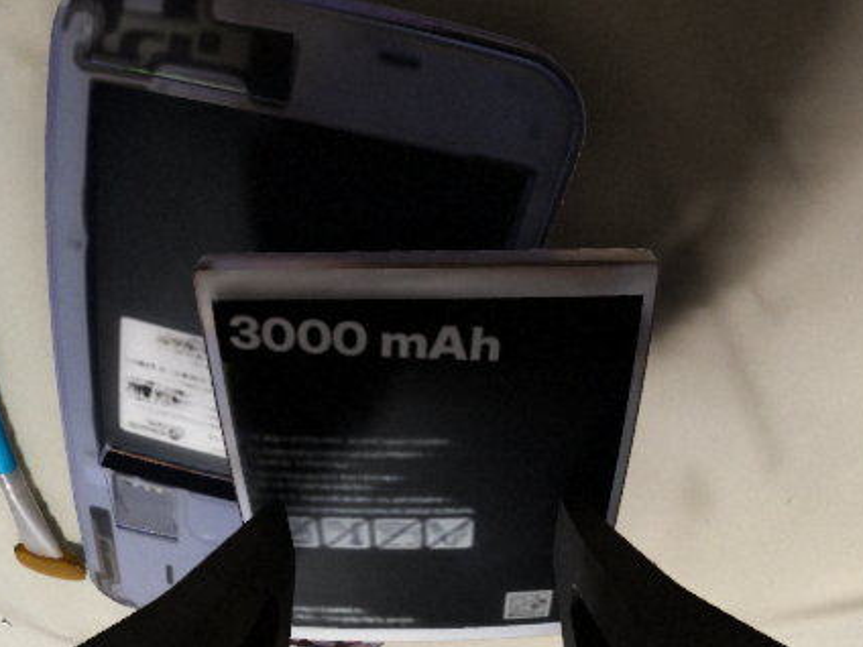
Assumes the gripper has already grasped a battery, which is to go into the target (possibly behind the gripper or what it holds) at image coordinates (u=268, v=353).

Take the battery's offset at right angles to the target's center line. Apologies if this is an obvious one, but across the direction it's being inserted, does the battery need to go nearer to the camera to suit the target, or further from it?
nearer

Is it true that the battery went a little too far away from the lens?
Yes

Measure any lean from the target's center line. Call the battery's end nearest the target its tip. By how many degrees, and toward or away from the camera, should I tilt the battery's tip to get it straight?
6 degrees, toward the camera.

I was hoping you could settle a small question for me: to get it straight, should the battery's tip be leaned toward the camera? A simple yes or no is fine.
Yes

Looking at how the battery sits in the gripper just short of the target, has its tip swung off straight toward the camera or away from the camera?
Its tip has swung 6° away from the camera.

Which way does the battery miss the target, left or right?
right

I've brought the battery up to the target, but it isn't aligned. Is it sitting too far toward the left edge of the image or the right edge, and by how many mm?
The right edge, 28.8 mm

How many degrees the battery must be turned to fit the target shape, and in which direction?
15° clockwise
